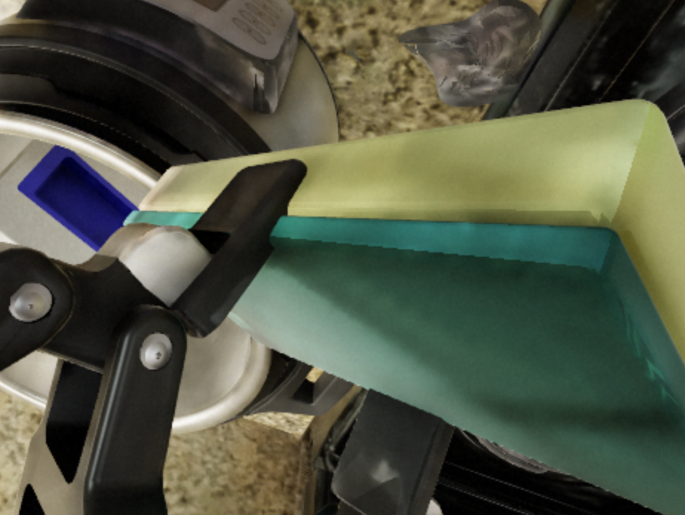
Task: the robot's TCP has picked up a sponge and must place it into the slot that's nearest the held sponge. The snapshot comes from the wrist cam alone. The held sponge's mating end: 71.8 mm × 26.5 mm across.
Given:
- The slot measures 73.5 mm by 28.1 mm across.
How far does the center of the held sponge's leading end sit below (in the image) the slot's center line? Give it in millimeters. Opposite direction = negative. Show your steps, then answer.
Leading end at (216, 259), slot at (103, 217)
Gap along the axis ≈ 114.5 mm
Pushed straight in, it lands at (103, 250)
Its miss has a component of 33.8 px toward the bottom of the picture
Scale that way ≈ 1.81 px/mm
Offset = 33.8 / 1.81 = 18.7 mm
So: 18.7

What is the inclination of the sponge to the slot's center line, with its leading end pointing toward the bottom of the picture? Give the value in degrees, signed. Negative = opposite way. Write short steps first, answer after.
Leading end at (216, 259)
50 mm back along its center line: (313, 280)
If it were straight, that would be at (318, 266)
The difference has a component of 14.3 px toward the bottom of the picture
At about 3.79 px/mm, that's 14.3 / 3.79 = 3.8 mm
Its tail end leans asin(3.8 / 50) = 4° that way, so its leading end points toward the top of the picture
So: -4

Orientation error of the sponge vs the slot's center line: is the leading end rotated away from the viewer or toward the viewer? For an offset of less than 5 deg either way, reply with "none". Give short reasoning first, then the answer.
If it were straight, the sponge would be seen about 33° from end-on
It's seen about 32° from end-on
Its tail end leans 33 - 32 = 1° toward the viewer, so its leading end points away from the viewer
So: none

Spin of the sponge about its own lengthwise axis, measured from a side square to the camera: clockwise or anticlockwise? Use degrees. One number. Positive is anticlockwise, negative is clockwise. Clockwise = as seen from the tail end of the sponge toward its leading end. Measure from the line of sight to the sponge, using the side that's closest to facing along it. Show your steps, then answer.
Across its leading end, its midline runs from (195, 289) to (236, 230)
Square to the camera, that would run from (208, 295) to (224, 223)
So it's rolled about 26° clockwise
So: -26
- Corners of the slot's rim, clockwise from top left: (68, 154), (163, 237), (136, 276), (32, 193)
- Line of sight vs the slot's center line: 20 deg
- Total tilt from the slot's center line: 5 deg
